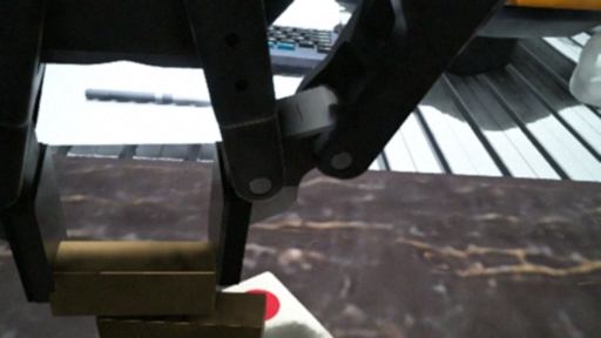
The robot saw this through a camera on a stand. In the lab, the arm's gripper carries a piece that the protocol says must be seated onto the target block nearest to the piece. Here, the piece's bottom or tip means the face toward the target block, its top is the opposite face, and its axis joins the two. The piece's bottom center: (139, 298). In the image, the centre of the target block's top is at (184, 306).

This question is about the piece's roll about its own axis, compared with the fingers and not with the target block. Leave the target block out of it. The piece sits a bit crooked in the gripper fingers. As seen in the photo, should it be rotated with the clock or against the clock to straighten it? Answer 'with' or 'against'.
against

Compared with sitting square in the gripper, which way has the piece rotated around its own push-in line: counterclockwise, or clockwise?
It has rotated clockwise, by 6.1 degrees.

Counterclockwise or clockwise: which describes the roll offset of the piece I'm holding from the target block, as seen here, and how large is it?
Counterclockwise, 6.2°.

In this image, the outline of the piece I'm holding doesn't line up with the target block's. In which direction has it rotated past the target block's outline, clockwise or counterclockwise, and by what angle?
Counterclockwise, 6.2°.

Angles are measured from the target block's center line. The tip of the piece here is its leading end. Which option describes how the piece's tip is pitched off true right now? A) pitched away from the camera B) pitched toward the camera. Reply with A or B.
B

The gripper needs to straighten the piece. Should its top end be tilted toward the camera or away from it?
toward

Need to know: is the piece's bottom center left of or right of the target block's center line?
Left

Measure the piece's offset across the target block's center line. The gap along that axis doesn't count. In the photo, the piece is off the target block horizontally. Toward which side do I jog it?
The right side
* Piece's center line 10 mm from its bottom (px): (138, 270)
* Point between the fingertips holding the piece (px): (140, 270)
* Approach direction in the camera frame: [-0.09, 0.83, 0.55]
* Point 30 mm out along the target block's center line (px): (179, 224)
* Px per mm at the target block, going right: 3.6
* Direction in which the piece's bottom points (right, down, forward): [-0.12, 0.86, 0.49]
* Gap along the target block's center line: 4.8 mm
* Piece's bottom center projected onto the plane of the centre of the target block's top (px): (140, 309)
